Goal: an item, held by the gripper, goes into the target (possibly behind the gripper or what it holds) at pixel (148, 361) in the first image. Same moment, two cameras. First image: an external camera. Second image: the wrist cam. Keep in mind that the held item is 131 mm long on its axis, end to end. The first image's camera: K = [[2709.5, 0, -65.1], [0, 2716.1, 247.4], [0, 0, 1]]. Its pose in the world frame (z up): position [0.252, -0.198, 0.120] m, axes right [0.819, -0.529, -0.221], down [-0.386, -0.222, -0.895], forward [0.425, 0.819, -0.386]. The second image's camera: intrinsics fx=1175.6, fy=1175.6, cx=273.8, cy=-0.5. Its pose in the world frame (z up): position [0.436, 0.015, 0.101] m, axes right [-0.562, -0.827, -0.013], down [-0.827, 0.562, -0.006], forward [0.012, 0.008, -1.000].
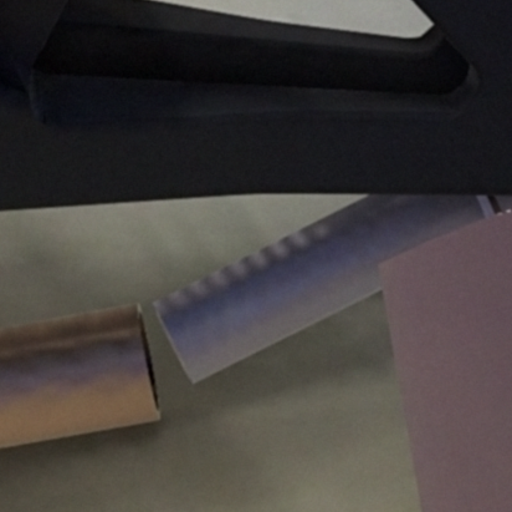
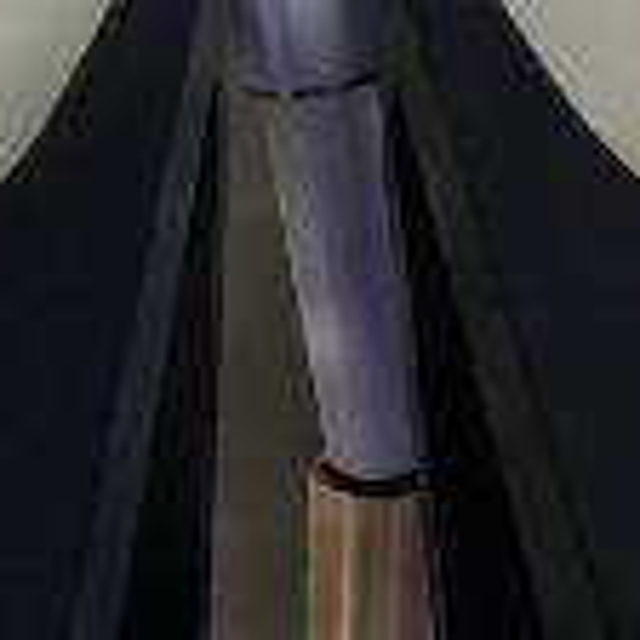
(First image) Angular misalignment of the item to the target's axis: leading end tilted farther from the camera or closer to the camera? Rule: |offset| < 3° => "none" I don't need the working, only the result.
closer
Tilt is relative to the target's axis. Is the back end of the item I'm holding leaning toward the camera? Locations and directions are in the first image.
No.
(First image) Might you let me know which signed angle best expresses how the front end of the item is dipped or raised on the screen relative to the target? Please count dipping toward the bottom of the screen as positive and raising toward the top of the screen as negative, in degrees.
+16°
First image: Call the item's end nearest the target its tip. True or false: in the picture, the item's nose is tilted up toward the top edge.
False
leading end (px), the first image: x=172, y=343
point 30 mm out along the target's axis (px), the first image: x=418, y=312
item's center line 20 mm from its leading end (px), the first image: x=334, y=263
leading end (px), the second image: x=380, y=446
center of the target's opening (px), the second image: x=378, y=471
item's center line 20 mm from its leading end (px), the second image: x=345, y=252
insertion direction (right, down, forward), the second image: [-0.02, 1.00, -0.01]
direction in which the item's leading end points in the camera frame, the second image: [0.18, 0.96, 0.20]
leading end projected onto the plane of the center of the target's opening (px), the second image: x=379, y=477
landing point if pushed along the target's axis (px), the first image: x=146, y=348
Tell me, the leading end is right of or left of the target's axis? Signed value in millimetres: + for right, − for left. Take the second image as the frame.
0.1
